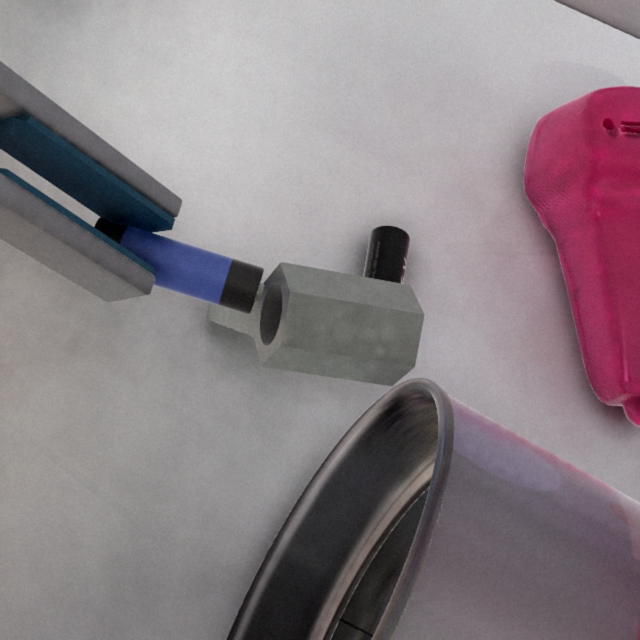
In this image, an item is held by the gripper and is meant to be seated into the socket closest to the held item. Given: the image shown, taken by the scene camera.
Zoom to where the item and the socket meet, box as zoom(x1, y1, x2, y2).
zoom(90, 190, 300, 400)
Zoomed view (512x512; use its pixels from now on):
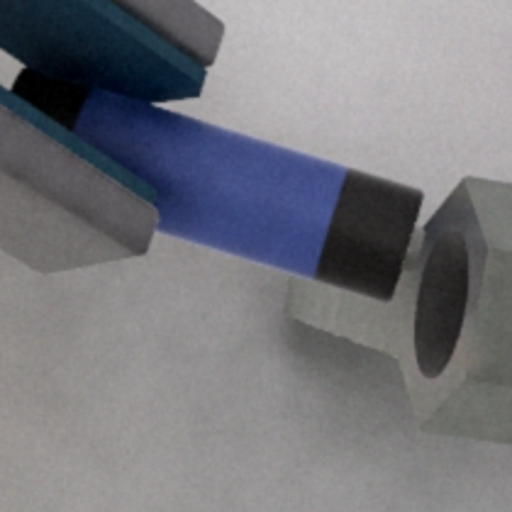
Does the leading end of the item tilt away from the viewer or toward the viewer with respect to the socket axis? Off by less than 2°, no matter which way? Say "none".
toward
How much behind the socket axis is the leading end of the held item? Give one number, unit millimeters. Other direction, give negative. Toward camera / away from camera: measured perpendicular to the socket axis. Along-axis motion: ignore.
6.5
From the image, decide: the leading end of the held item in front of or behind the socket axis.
behind
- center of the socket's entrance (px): (441, 303)
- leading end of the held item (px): (419, 251)
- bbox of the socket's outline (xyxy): [414, 227, 468, 379]
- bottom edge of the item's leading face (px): (402, 306)
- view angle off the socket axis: 71°
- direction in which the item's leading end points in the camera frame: [0.95, 0.30, 0.04]
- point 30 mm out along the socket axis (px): (191, 262)
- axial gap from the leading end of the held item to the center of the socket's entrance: 1.5 mm
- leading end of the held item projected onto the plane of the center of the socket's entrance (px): (431, 253)
